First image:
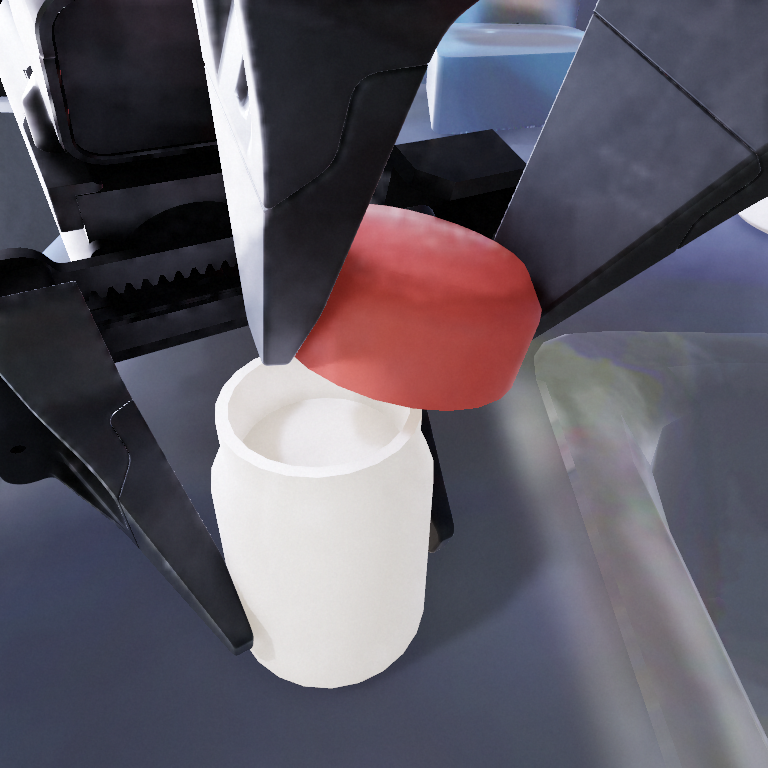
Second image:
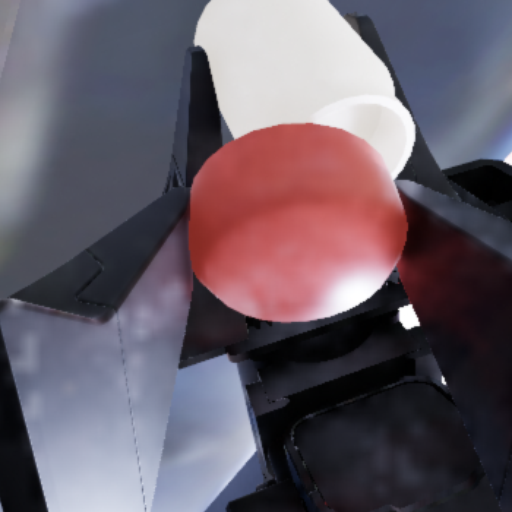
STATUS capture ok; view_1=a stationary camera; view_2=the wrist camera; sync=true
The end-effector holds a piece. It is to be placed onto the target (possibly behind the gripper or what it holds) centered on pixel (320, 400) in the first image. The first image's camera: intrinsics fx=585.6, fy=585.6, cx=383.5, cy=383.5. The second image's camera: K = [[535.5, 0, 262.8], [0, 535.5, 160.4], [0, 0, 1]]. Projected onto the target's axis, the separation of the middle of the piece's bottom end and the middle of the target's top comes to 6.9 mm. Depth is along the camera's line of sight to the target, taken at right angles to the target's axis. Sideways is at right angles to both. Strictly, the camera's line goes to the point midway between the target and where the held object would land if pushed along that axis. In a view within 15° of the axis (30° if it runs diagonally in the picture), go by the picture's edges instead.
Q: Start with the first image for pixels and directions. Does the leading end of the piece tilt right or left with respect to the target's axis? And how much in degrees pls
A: 13 degrees left

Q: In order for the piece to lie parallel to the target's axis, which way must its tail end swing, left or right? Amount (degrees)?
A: 13 degrees left

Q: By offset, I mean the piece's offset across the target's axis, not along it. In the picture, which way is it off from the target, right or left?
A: right

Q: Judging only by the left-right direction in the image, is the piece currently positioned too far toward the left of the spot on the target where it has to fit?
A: No

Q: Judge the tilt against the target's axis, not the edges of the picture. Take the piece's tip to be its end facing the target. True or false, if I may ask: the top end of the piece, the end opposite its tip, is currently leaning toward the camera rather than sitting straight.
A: False

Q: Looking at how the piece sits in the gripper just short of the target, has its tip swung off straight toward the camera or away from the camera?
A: Its tip has swung 6° toward the camera.

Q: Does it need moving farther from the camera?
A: No.

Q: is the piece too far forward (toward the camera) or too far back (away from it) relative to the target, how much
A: too far back, 8 mm
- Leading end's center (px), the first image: (396, 337)
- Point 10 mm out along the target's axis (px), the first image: (317, 350)
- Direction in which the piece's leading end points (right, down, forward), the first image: [-0.24, 0.83, 0.51]
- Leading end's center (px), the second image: (291, 203)
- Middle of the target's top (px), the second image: (345, 160)
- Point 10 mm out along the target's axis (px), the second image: (365, 191)
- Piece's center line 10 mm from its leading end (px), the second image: (296, 241)
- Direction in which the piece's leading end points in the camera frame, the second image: [-0.07, -0.66, 0.75]
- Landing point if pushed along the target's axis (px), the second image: (280, 181)
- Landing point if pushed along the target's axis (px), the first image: (394, 369)

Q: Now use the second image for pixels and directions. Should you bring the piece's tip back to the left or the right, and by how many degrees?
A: The left, 13°

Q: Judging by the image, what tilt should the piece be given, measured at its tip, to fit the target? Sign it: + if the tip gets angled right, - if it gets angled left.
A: -13°

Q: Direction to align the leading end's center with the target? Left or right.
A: Right

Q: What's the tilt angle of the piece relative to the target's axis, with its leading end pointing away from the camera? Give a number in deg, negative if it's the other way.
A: 6

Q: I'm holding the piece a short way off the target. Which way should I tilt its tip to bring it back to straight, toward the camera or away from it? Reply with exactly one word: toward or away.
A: toward
